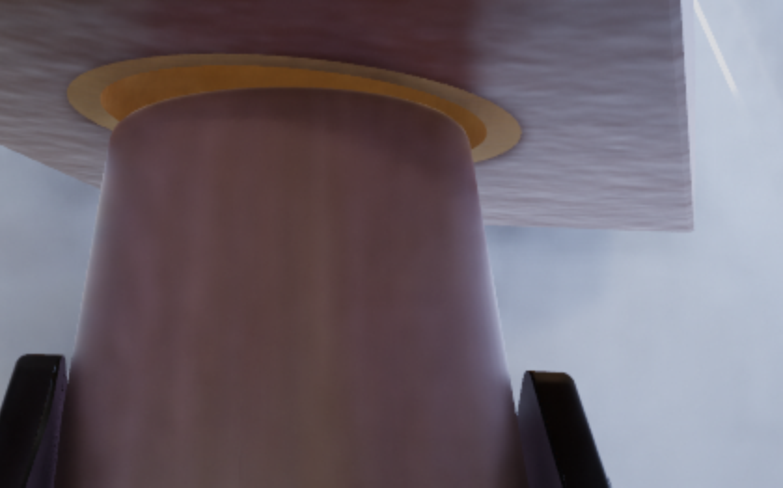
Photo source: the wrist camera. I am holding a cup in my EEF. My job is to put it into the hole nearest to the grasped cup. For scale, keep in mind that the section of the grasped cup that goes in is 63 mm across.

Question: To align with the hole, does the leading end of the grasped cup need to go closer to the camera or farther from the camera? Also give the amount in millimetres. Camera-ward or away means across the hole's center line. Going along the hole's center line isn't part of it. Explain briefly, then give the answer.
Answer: Leading end at (288, 133), hole at (292, 122)
Gap along the axis ≈ 3.2 mm
Pushed straight in, it lands at (290, 114)
Its miss has a component of 8.5 px closer to the camera
Scale that way ≈ 1.48 px/mm
Offset = 8.5 / 1.48 = 5.7 mm
So: farther, 5.7 mm
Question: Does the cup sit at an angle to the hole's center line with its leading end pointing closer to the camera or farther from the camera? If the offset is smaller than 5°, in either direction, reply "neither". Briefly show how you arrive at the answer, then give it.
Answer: If it were straight, the cup would be seen about 77° from end-on
It's seen about 75° from end-on
Its back end leans 77 - 75 = 2° closer to the camera, so its leading end points farther from the camera
So: neither
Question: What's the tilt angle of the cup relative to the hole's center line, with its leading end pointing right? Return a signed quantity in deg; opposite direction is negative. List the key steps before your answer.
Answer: Leading end at (288, 133)
50 mm back along its center line: (286, 457)
If it were straight, that would be at (259, 456)
The difference has a component of 27.6 px right
At about 6.7 px/mm, that's 27.6 / 6.7 = 4.1 mm
Its back end leans asin(4.1 / 50) = 5° that way, so its leading end points left
So: -5
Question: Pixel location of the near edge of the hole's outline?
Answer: (297, 68)
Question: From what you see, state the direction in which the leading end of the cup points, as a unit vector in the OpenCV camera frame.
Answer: [0.01, -0.96, 0.27]
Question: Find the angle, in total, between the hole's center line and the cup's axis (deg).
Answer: 5°
